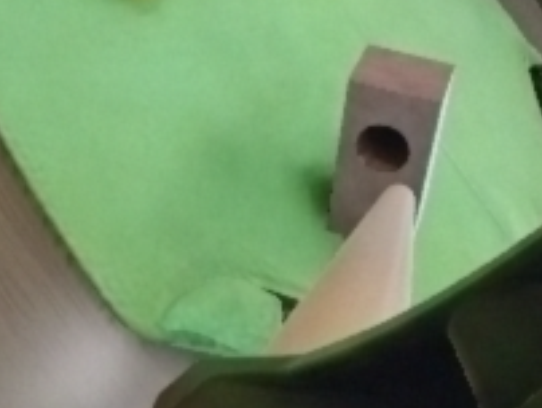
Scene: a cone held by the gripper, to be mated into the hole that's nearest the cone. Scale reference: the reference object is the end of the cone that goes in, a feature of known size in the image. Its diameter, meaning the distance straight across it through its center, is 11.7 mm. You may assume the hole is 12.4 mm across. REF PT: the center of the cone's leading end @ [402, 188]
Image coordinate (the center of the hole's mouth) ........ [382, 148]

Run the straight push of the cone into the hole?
No. Swing the cone's tail end 16 degrees closer to the camera, pivoting on its leading end. Shift the cone 6.9 mm left and 7.4 mm farther from the camera. Then slide it straight in.
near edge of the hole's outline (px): [390, 126]
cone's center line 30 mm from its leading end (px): [355, 315]
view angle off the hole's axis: 34 degrees
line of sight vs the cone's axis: 52 degrees
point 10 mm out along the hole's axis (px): [372, 173]
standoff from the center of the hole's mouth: 21.3 mm
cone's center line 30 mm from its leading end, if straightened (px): [366, 288]
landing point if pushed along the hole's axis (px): [421, 134]
